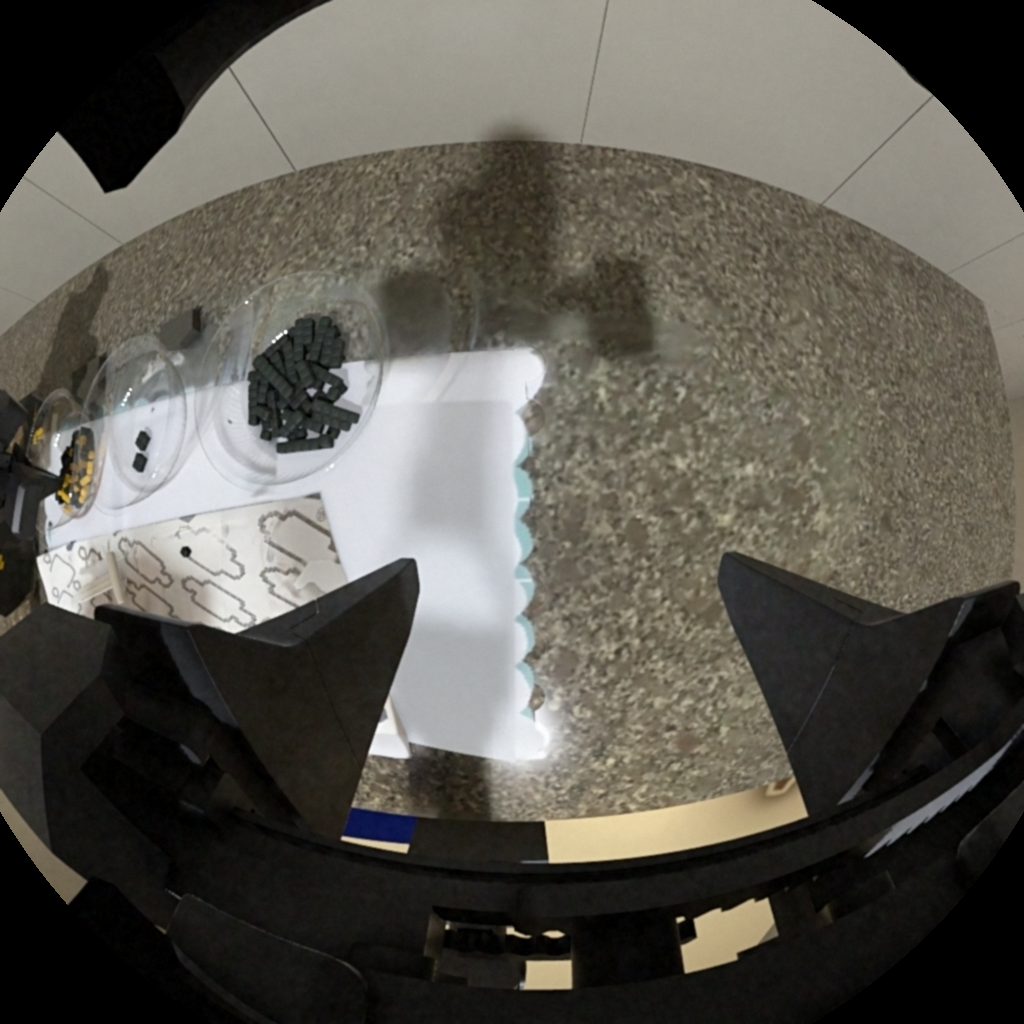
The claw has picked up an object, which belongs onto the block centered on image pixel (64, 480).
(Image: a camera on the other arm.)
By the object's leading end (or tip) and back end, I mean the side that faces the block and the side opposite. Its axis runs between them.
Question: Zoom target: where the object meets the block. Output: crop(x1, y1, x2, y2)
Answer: crop(20, 430, 120, 530)
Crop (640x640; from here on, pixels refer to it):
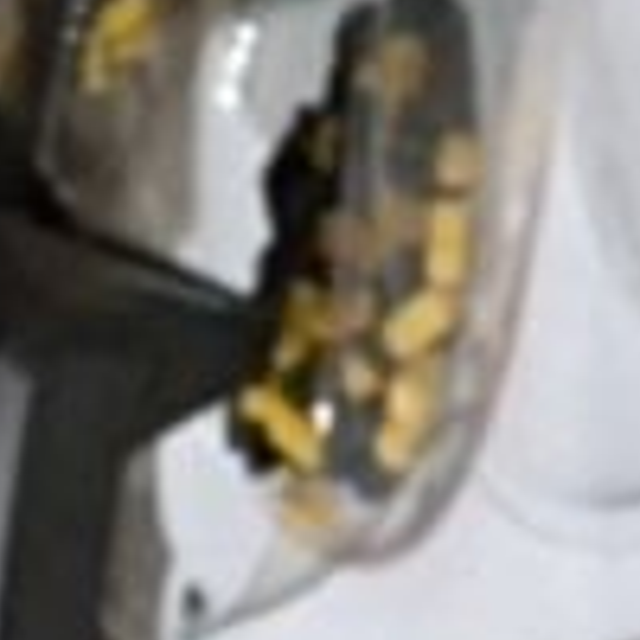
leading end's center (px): (273, 331)
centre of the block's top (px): (283, 325)
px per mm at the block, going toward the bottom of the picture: 5.4
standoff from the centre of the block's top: 5 mm
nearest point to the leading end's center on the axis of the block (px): (264, 323)
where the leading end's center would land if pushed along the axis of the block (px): (292, 332)

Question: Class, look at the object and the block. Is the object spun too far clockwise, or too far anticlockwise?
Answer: clockwise

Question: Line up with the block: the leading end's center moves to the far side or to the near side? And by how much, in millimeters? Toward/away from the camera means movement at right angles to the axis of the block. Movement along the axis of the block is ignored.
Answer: Can't tell exactly from this view: probably between 2 mm to the far side and 16 mm to the far side. I'd look again from closer, or from another side.

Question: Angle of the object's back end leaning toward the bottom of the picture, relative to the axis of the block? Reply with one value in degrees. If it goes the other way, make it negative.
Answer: +1.0
